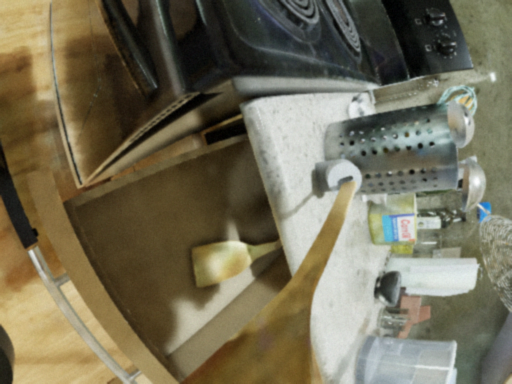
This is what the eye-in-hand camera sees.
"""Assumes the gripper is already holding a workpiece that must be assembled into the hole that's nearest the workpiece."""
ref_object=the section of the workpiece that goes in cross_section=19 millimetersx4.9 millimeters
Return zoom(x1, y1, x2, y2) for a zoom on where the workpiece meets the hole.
zoom(310, 130, 410, 230)
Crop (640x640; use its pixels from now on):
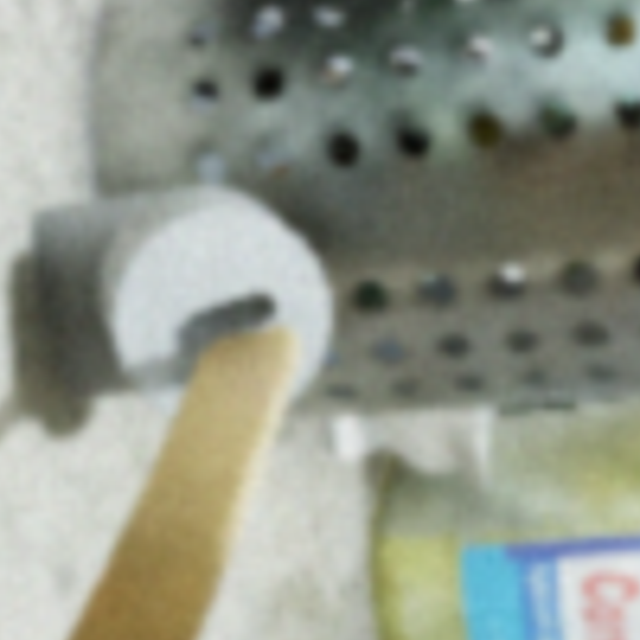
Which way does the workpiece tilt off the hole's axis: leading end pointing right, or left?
Right
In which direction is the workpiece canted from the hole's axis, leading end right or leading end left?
Right
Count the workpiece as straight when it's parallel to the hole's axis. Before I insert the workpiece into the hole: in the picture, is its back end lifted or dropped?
Dropped
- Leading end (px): (256, 340)
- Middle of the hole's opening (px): (222, 321)
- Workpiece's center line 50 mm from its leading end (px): (215, 447)
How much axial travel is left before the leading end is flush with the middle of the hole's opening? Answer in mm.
Hard to tell at this size: about 0 to 26 mm. A closer look would settle it.
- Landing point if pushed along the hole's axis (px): (251, 334)
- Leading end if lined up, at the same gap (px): (226, 327)
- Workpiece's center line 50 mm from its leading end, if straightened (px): (313, 422)
